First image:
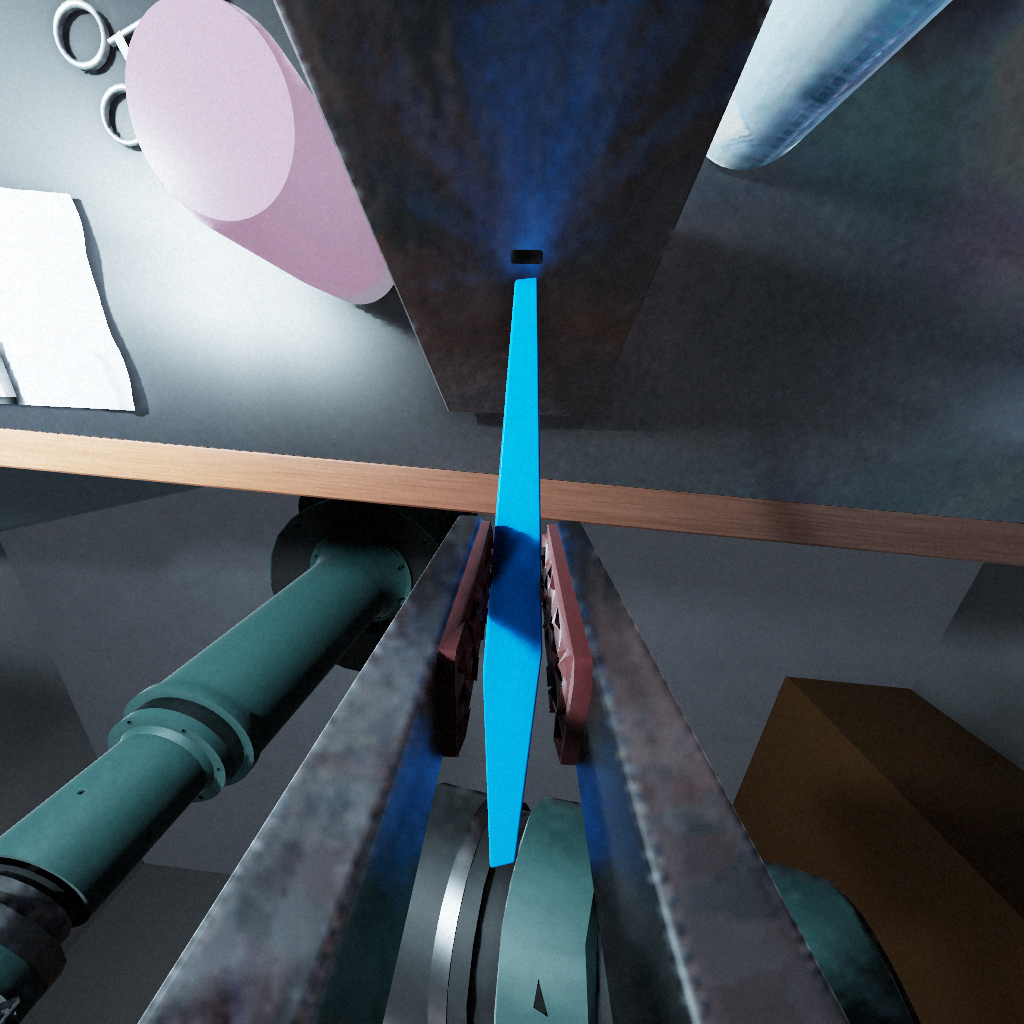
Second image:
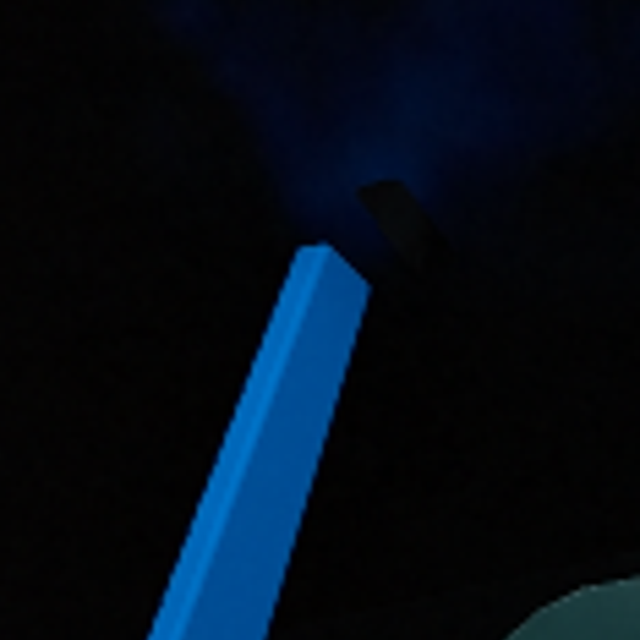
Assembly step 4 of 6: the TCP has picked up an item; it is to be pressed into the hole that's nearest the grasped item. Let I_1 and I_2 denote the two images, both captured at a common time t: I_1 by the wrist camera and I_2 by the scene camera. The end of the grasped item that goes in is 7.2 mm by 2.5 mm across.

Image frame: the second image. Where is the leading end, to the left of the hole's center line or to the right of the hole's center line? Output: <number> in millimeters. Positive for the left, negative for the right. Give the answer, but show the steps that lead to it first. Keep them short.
Leading end at [337, 261], hole at [406, 225]
Gap along the axis ≈ 1.6 mm
Pushed straight in, it lands at [341, 244]
Its miss has a component of 57.9 px to the left
Scale that way ≈ 15.45 px/mm
Offset = 57.9 / 15.45 = 3.7 mm
Final answer: 3.7
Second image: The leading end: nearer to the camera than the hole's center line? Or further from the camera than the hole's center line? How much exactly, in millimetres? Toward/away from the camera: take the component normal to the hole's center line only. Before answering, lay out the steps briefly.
The second image: leading end at [337, 261], hole at [406, 225]
The first image: leading end at [526, 280], hole at [526, 257]
Let g be the gap along the axis, d the offset away from the second image's camera, and s the offset to the right in the second image
s ≈ -3.8 mm
In the second image it looks 3.4 mm out along the axis: 0.74 g + 0.68 d + 0.01 s = 3.4
In the first image it looks 0.4 mm across the axis (right is positive): 0.79 d + 0.61 s = 0.4
Solving: g = 1.5 mm, d = 3.4 mm
Final answer: Further, 3.4 mm
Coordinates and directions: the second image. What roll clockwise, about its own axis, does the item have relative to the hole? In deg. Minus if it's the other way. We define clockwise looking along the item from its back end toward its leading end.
3
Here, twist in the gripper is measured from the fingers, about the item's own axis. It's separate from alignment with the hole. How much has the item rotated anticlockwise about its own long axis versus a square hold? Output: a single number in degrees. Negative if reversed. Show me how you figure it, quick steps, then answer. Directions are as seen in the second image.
Across its leading end, its midline runs from [320, 264] to [353, 259]
Square in the fingers, that would run from [321, 264] to [353, 258]
So it's rolled about 2° clockwise
Final answer: -2
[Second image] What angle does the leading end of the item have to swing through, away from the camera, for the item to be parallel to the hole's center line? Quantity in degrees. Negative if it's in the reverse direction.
4
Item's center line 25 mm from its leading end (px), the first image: [523, 366]
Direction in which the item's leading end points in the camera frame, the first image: [0.04, -0.99, 0.13]
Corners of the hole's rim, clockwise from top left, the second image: [351, 188], [398, 175], [461, 261], [414, 274]
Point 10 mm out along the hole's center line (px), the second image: [377, 338]
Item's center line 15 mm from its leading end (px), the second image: [276, 440]
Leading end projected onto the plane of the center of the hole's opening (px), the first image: [526, 275]
